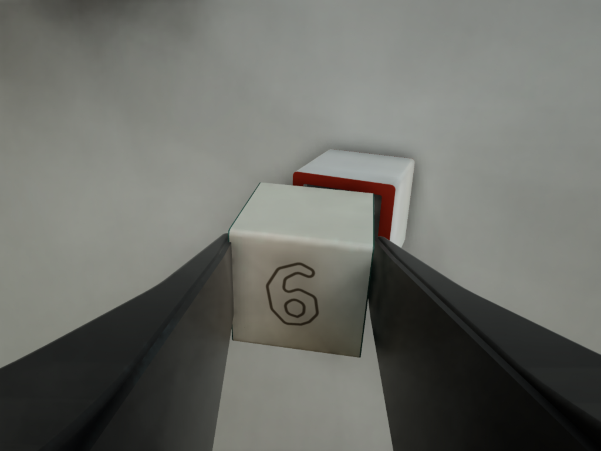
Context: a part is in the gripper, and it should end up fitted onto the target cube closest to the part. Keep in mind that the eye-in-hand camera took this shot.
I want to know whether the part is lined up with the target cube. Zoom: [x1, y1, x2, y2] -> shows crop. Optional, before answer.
[210, 120, 480, 390]
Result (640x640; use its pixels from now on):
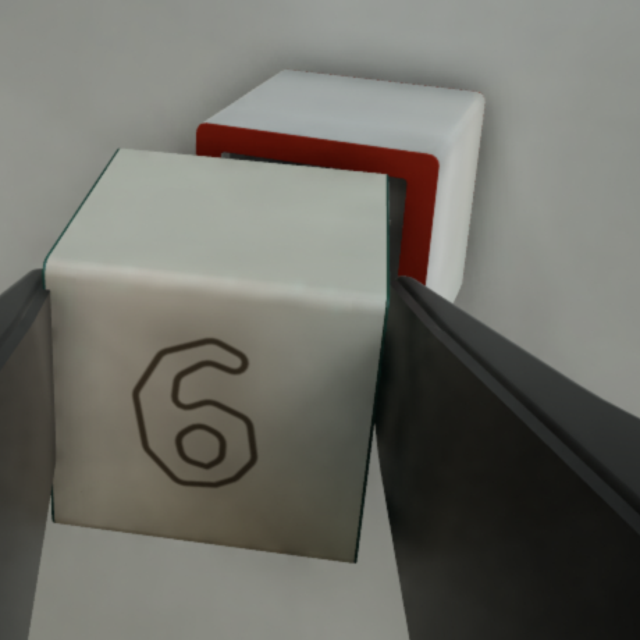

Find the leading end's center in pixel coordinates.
[246, 275]

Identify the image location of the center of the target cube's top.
[305, 255]

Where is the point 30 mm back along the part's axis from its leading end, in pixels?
[205, 423]

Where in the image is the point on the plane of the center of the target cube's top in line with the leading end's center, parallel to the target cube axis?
[268, 252]

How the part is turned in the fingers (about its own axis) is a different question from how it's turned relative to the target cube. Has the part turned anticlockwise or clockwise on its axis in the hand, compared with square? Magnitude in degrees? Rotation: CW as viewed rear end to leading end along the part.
0°

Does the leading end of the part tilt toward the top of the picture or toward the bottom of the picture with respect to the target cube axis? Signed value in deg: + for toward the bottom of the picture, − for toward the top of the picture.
-3

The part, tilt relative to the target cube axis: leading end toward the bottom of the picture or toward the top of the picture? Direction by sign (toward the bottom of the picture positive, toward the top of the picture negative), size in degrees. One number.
-3

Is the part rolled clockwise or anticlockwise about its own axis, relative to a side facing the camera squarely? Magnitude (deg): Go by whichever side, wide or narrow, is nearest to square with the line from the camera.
Anticlockwise, 10°

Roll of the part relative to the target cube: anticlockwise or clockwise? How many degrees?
Clockwise, 2°

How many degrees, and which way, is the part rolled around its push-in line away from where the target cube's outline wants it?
2° clockwise.

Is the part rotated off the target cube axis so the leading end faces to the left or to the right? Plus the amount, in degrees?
Left, 14°

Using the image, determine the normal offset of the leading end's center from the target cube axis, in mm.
4.8 mm
